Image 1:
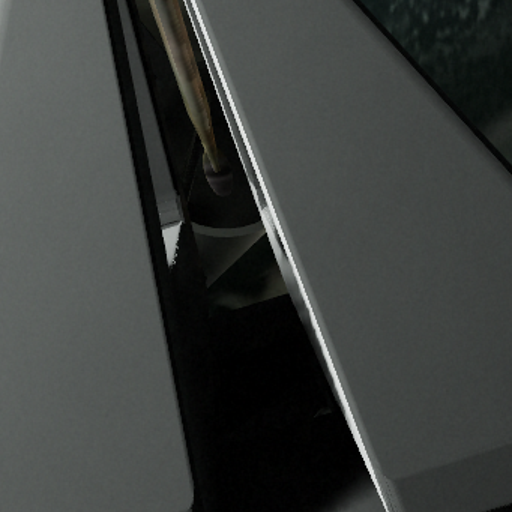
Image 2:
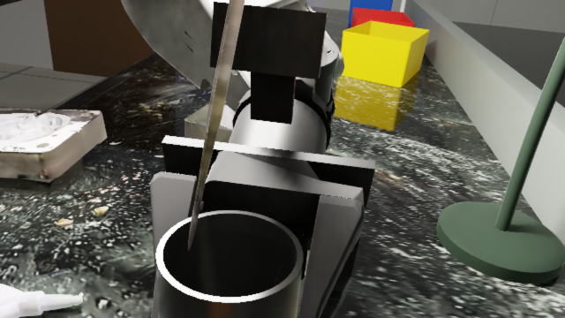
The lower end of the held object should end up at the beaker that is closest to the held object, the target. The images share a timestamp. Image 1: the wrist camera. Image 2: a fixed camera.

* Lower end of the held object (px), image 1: (226, 196)
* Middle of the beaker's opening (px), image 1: (222, 144)
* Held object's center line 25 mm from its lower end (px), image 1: (211, 151)
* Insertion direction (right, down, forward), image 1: [-0.16, 0.38, 0.91]
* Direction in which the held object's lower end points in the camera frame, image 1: [0.13, 0.53, 0.84]
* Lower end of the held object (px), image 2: (188, 251)
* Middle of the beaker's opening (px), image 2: (231, 249)
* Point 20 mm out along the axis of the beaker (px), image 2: (233, 195)
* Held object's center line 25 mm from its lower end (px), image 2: (202, 173)
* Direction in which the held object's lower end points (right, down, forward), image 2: [-0.20, 0.97, 0.13]
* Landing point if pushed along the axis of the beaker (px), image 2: (188, 252)
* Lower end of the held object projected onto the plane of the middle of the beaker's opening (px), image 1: (225, 197)
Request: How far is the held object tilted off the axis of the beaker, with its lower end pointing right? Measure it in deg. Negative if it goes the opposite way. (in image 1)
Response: 16.9
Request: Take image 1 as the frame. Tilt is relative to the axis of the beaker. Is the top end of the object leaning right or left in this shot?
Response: Left.
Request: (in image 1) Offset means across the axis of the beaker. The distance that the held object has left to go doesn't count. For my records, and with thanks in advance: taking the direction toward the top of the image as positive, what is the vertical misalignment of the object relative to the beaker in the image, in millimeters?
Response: -13.3 mm
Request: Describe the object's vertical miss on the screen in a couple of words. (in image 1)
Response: Too far down
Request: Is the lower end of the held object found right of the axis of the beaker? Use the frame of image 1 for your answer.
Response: Yes
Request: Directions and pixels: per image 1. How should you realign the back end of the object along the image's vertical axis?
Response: Tilt it down
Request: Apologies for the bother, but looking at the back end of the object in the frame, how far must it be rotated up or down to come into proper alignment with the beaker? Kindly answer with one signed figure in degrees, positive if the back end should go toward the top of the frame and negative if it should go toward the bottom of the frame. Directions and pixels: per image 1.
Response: -9.6°
